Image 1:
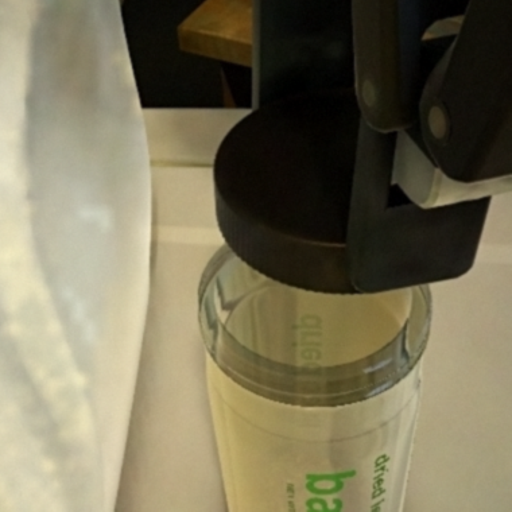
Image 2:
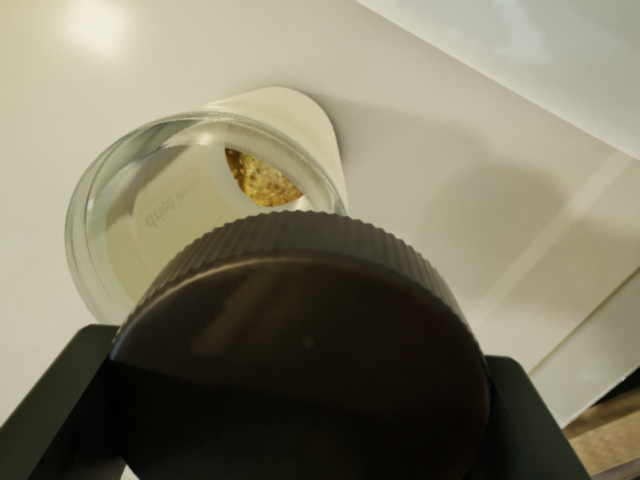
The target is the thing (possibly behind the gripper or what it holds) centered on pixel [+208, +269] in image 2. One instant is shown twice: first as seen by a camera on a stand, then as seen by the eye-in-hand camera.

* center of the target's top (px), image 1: (310, 287)
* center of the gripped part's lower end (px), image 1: (338, 205)
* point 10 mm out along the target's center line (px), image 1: (309, 252)
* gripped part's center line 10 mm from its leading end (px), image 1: (340, 168)
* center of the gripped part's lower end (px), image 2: (301, 360)
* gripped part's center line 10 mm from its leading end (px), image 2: (297, 410)
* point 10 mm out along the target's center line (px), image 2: (189, 303)
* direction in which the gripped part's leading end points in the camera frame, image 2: [0.01, -0.40, 0.92]
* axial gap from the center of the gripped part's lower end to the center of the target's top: 4.5 mm
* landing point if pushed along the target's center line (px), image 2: (302, 343)
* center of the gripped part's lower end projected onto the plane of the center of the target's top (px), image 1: (337, 220)

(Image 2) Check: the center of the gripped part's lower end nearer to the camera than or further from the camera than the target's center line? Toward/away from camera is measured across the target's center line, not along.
further

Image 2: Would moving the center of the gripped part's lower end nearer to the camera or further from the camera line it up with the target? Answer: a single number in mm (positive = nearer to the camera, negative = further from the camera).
9.2

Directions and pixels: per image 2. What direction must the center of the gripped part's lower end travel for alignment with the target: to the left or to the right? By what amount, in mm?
17.9 mm left

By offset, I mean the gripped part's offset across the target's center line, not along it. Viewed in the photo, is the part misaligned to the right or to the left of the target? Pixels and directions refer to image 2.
Right

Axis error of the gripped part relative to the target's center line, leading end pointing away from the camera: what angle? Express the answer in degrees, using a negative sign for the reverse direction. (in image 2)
-1

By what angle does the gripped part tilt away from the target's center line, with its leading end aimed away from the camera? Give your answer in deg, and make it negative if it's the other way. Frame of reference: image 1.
-1

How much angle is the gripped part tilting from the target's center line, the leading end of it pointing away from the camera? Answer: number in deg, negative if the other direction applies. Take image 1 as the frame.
-1
